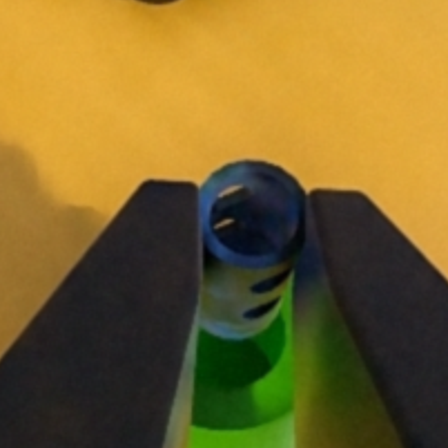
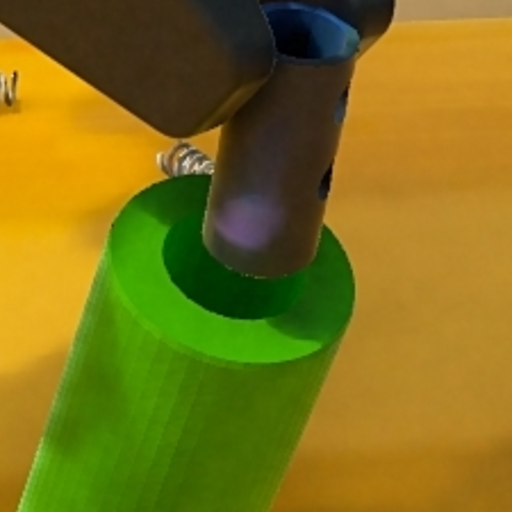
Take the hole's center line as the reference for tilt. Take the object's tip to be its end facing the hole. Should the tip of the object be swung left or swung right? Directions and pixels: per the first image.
It should be swung right.
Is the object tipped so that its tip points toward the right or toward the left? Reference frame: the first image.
Its tip points toward the left.
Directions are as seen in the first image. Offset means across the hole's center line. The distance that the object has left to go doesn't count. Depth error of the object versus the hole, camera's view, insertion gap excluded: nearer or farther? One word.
farther
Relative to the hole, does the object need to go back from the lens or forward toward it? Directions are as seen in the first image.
Forward toward the lens, 1.8 mm.
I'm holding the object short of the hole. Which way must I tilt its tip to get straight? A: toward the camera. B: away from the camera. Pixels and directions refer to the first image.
A
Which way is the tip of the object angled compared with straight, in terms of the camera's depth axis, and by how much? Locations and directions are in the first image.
Away from the camera, 9°
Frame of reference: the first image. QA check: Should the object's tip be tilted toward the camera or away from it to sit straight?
The tip should be tilted 9° toward the camera.
